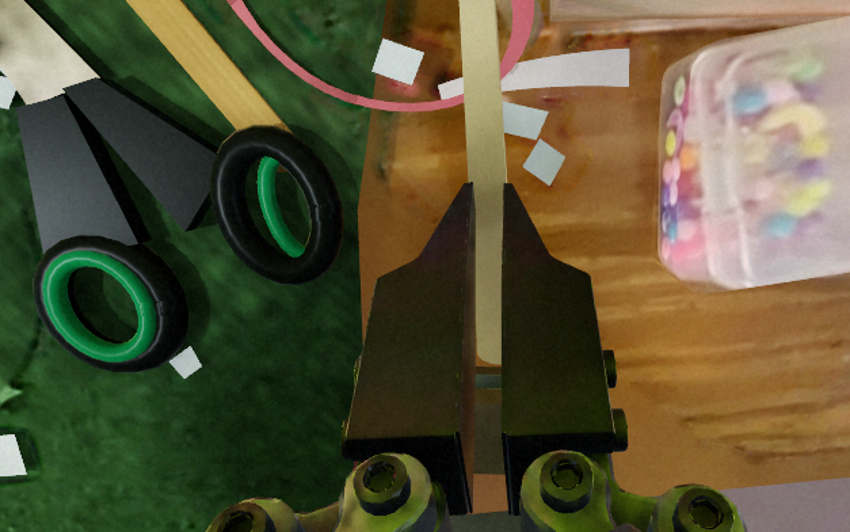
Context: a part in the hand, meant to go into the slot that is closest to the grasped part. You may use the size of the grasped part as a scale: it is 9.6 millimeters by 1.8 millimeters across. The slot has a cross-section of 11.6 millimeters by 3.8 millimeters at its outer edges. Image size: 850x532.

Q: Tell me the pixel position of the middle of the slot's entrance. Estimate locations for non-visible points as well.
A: (480, 381)
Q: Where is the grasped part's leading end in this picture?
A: (498, 362)
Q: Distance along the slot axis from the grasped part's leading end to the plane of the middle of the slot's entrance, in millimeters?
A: 3.1 mm
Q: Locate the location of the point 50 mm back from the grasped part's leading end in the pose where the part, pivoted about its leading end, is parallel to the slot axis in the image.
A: (488, 189)
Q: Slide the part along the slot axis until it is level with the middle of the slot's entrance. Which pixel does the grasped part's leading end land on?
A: (498, 370)
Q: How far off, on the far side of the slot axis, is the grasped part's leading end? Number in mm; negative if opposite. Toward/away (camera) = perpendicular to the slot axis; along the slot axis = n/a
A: 2.8
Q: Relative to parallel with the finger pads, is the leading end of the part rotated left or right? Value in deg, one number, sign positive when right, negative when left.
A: 0
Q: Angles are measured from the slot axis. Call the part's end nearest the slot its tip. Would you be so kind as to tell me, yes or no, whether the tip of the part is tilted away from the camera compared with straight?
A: No
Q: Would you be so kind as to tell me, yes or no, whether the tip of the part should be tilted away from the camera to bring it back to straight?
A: Yes
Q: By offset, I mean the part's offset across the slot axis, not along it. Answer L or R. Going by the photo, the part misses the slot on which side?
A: R
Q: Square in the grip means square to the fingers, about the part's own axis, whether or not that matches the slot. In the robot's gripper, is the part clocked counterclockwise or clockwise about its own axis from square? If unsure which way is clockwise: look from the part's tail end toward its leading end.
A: Clockwise
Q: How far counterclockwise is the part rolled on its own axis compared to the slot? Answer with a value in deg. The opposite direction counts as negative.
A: -2
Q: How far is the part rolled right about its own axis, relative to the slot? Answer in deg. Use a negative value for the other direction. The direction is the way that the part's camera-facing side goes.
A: -2
